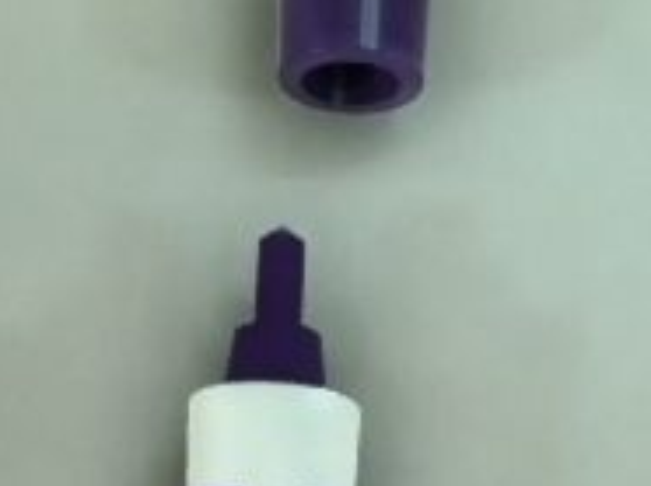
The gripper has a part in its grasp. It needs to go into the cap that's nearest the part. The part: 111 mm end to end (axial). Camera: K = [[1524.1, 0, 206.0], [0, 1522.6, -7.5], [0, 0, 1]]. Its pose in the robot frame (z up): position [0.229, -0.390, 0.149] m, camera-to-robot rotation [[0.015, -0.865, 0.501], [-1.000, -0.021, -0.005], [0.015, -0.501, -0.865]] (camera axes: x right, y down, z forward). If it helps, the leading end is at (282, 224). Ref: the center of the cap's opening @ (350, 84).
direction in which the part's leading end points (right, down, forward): [0.07, -0.87, 0.49]
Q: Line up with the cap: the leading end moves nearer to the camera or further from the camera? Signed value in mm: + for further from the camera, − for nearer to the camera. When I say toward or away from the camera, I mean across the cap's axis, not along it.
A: 0.6
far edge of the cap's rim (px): (348, 105)
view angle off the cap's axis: 64 deg
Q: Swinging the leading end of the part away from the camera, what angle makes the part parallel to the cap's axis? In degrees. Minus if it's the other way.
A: 0
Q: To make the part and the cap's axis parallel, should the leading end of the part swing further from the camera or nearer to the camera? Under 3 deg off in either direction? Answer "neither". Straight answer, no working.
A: neither
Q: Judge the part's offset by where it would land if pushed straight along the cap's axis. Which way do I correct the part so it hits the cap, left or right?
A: right
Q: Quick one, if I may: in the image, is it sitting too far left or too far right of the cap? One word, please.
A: left
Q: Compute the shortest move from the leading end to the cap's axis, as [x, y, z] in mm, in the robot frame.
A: [-0.4, -6.6, -0.3]
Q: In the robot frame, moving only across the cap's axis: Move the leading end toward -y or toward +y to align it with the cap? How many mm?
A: 6.6 mm -y
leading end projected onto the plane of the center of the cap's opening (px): (291, 78)
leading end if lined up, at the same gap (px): (344, 230)
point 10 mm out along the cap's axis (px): (346, 166)
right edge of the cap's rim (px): (400, 87)
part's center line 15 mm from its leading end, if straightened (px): (274, 363)
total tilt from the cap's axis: 1 deg
